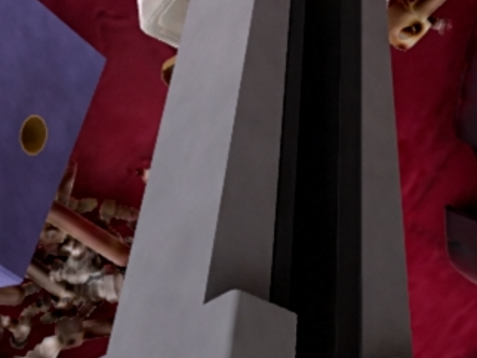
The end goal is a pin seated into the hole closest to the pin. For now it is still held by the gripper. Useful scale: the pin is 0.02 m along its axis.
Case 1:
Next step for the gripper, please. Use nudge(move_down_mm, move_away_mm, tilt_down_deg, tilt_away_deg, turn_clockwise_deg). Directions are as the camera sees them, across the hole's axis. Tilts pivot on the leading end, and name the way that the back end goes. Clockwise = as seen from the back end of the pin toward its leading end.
nudge(2.9, -5.9, 11, 3, 0)
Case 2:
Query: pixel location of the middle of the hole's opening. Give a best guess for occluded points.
(33, 134)
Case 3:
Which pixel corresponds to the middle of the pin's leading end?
(167, 76)
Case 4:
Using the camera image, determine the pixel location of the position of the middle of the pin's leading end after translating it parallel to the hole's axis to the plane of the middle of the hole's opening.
(62, 104)
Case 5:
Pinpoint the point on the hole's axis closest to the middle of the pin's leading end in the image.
(142, 107)
